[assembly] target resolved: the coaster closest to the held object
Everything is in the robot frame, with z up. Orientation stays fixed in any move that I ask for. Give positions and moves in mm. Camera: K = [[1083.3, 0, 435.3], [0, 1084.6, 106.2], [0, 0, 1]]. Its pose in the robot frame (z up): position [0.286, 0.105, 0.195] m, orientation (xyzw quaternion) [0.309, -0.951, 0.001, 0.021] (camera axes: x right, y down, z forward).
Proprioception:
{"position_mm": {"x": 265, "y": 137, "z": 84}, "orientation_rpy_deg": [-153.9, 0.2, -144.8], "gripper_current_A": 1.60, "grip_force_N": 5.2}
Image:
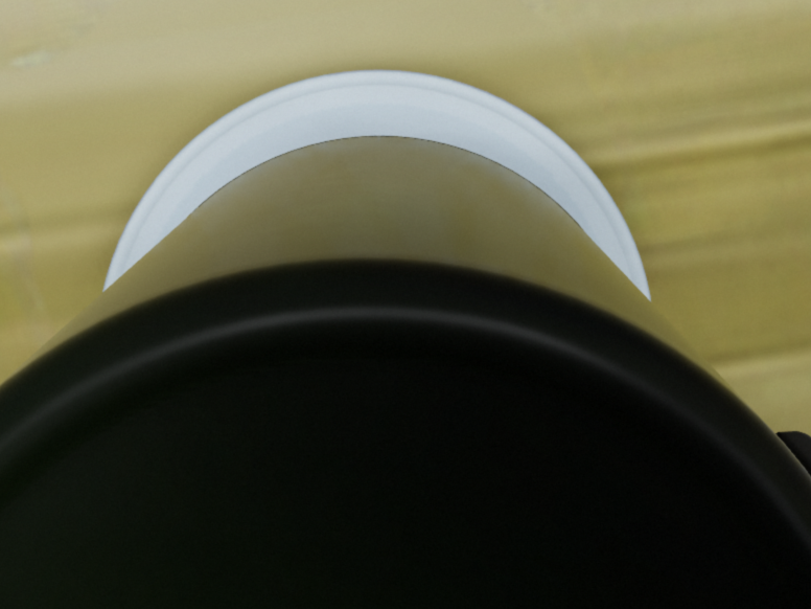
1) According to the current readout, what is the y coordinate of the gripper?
137 mm

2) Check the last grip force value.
5.2 N

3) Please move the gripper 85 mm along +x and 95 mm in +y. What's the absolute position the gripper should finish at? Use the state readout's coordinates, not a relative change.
{"x": 350, "y": 232, "z": 84}

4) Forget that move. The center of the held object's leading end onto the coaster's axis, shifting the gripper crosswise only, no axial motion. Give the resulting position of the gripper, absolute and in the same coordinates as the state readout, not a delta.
{"x": 267, "y": 136, "z": 84}
